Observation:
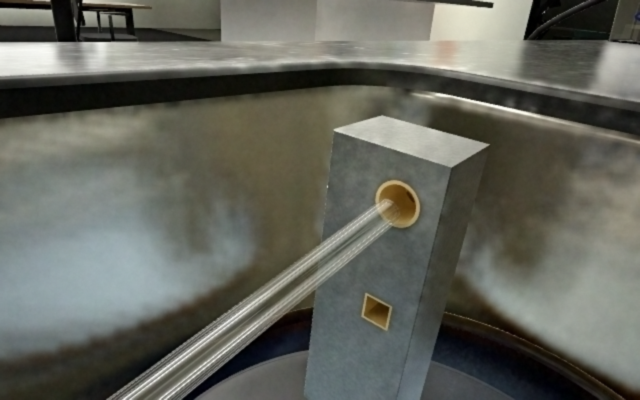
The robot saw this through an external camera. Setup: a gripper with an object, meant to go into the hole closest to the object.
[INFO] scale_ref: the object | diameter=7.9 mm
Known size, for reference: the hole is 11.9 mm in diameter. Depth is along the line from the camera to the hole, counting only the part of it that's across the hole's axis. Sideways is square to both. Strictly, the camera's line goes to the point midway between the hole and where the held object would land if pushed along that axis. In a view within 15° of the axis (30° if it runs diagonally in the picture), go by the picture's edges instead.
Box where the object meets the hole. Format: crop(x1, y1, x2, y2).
crop(340, 160, 450, 270)
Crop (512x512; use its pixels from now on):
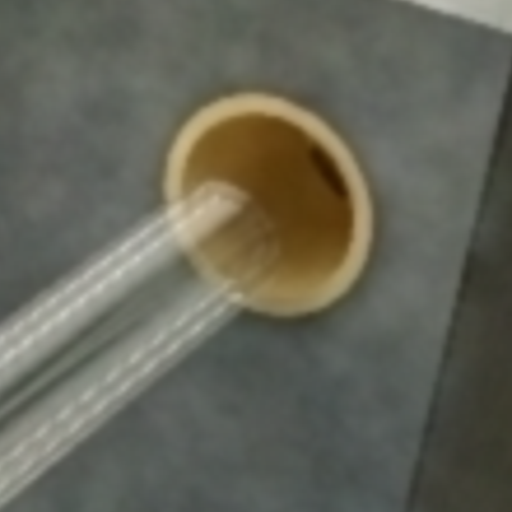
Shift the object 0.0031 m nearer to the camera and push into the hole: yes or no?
No. Swing the object's rear end 4 degrees toward the top of the picture and 8 degrees nearer to the camera, pivoting on its leading end. Then make that move, and slide it straight in.
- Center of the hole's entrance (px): (264, 206)
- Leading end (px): (227, 237)
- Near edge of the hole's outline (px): (336, 162)
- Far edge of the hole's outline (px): (197, 247)
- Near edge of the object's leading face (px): (268, 212)
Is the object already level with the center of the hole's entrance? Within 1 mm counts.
Yes
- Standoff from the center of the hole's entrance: 0.0007 m
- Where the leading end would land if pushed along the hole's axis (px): (233, 233)
